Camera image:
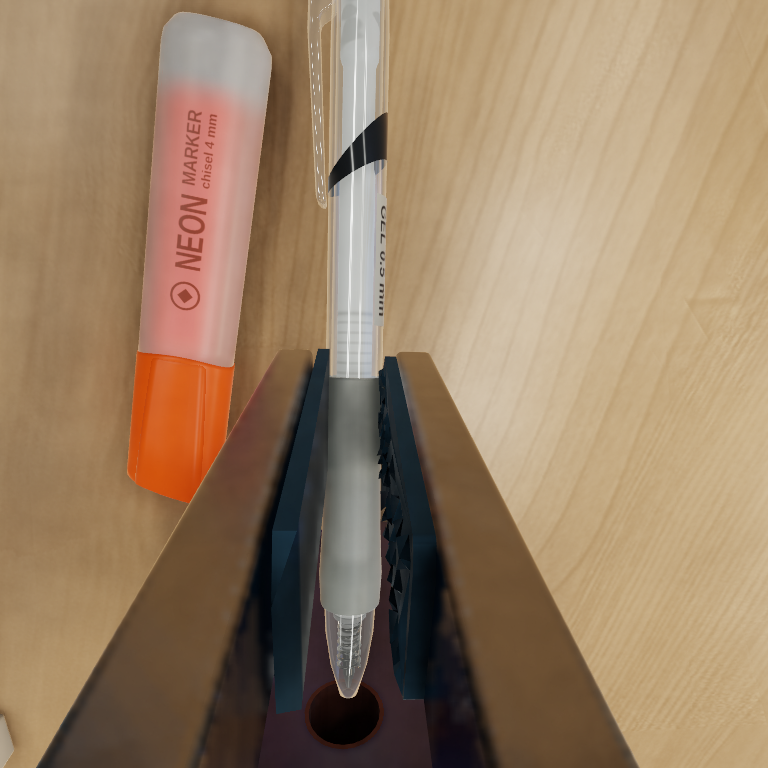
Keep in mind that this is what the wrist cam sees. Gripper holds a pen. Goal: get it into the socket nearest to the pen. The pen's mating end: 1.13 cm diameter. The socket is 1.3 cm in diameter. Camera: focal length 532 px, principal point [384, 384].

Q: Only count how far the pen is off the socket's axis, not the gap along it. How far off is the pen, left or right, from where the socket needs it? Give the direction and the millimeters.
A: 1 mm right
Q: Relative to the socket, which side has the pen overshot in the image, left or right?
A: Right
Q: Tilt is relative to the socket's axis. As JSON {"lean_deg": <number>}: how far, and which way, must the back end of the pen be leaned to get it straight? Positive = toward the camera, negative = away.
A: {"lean_deg": 13}
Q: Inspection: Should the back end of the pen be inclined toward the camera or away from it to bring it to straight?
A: The back end should be inclined 13° toward the camera.
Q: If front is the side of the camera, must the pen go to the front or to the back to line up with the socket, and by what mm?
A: To the front, 2 mm.
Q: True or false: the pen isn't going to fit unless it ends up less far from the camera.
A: True
